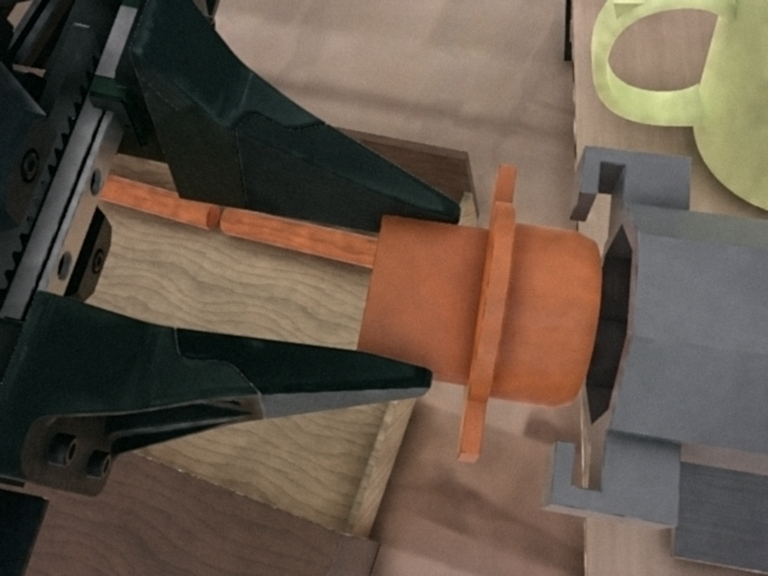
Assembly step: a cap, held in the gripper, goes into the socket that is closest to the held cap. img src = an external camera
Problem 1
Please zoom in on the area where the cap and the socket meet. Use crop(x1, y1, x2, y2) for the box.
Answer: crop(300, 40, 750, 490)
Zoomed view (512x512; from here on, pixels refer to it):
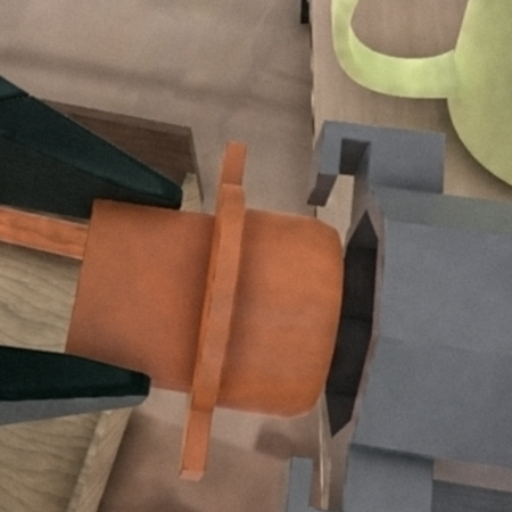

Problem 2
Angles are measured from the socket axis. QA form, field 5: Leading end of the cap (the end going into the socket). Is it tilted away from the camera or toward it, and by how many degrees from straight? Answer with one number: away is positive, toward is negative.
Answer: 2°
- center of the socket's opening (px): (348, 324)
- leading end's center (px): (319, 321)

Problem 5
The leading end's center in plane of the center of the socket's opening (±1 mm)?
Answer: no
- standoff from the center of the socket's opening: 5.2 mm
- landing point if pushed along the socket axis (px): (346, 325)
